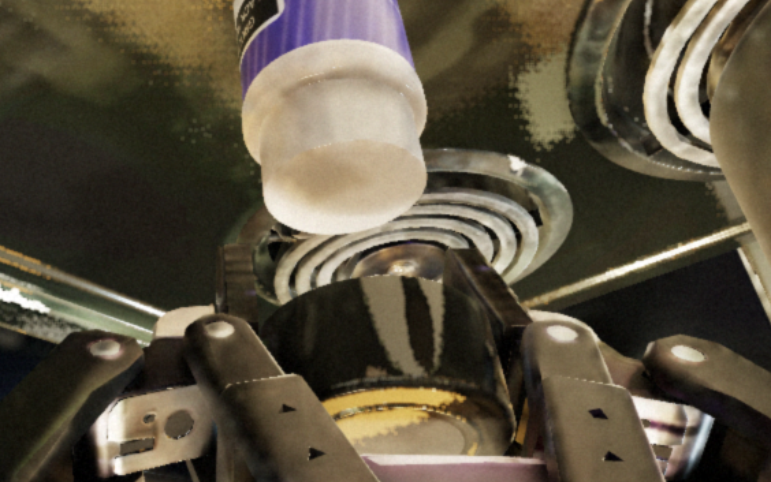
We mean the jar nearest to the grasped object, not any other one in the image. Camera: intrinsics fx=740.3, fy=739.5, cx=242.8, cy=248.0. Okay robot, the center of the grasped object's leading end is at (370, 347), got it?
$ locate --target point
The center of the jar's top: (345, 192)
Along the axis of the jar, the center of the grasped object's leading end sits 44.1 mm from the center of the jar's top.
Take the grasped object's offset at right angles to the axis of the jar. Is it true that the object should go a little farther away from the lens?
Yes
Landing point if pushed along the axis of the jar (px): (339, 161)
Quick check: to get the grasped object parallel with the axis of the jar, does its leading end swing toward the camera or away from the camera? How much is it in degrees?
11° toward
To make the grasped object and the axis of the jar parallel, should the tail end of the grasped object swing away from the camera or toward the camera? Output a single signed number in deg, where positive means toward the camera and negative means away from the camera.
-11
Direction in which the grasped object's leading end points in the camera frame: [-0.01, -0.76, 0.65]
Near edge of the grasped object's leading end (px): (359, 276)
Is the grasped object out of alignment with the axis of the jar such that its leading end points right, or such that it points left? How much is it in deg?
1° right
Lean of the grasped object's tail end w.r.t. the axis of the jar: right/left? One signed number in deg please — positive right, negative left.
-1
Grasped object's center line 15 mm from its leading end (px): (380, 419)
